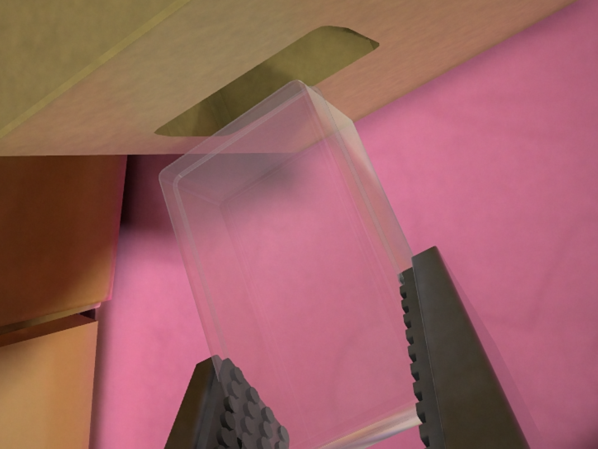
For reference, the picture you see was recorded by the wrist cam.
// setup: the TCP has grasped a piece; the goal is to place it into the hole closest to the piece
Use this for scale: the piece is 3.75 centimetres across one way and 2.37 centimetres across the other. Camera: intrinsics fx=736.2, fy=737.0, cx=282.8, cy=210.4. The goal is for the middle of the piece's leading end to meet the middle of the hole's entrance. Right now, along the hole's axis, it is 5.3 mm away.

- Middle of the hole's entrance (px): [268, 88]
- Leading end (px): [253, 140]
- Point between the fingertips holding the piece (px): [342, 363]
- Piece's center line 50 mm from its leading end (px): [339, 367]
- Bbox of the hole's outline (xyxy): [146, 21, 386, 137]
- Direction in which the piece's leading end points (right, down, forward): [-0.32, -0.84, 0.44]
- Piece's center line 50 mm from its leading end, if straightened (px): [350, 369]
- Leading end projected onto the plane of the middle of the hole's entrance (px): [243, 117]
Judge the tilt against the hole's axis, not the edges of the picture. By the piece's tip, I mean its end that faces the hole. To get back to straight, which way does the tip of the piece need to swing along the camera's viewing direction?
Toward the camera
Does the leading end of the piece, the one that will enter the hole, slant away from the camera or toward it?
away
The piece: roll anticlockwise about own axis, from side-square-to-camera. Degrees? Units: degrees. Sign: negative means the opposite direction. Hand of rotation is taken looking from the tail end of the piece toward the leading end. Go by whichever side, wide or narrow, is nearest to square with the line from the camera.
23.7
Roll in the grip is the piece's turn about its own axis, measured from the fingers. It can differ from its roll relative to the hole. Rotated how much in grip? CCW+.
+5.6°
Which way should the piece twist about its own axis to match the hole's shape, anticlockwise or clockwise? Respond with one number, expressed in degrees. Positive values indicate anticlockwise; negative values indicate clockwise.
4.9
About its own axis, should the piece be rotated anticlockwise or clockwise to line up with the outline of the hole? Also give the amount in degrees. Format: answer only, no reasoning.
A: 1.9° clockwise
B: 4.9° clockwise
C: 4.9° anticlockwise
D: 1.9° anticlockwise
C
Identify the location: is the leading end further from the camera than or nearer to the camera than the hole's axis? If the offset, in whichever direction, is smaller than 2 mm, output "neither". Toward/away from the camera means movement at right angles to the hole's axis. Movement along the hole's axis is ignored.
Further
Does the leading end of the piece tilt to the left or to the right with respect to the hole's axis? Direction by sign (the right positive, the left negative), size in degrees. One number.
1.6
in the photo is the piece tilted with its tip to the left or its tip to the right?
right
